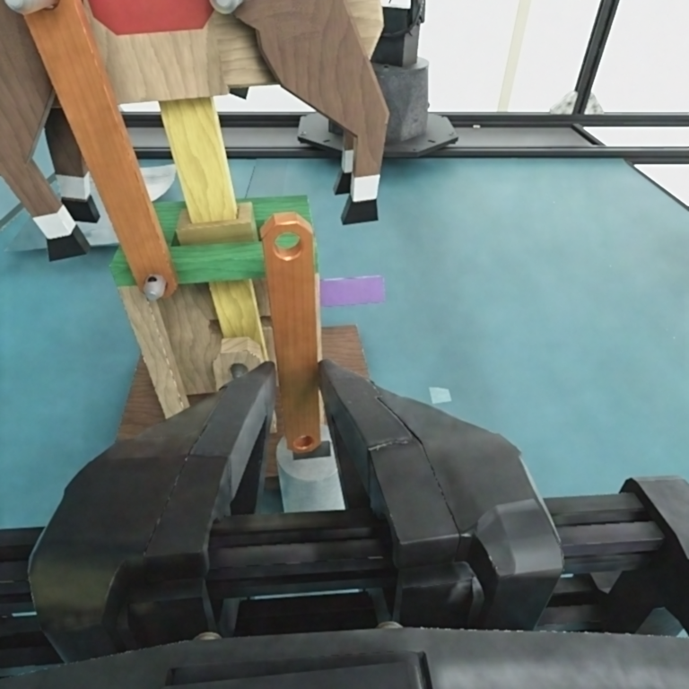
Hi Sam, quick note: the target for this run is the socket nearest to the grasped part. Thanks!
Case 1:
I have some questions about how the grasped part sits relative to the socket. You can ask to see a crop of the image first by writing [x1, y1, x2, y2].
[240, 360, 360, 480]
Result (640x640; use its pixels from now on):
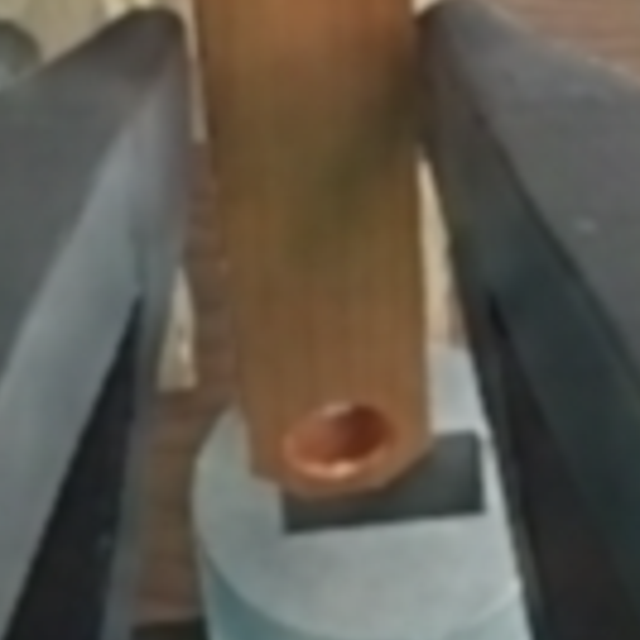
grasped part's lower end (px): [339, 463]
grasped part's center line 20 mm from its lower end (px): [326, 301]
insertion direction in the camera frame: [-0.01, 0.76, 0.66]
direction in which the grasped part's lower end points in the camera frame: [-0.01, 0.74, 0.67]
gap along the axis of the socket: 3.2 mm
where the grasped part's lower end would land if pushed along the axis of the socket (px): [341, 487]
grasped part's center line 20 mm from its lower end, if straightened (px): [325, 296]

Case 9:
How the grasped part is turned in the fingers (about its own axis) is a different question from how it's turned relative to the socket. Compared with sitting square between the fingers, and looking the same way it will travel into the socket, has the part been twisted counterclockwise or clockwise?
counterclockwise

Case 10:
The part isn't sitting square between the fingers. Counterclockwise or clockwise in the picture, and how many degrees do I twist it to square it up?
Clockwise, 7°

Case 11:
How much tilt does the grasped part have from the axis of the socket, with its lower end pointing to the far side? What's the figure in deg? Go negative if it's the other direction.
1

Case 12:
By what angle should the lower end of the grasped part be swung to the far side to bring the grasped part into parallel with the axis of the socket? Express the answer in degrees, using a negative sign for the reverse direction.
-1

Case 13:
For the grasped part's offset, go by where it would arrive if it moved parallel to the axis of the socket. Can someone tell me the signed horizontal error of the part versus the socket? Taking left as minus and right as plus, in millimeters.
-3.1 mm

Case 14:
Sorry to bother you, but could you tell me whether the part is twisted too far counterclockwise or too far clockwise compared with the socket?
Counterclockwise

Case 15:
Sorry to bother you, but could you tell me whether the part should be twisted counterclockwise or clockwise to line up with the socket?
Clockwise

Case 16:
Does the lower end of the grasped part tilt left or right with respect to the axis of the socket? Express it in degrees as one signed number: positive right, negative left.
0

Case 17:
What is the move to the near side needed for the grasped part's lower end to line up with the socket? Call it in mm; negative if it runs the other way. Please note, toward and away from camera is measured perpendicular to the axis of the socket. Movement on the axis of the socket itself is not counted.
-0.3
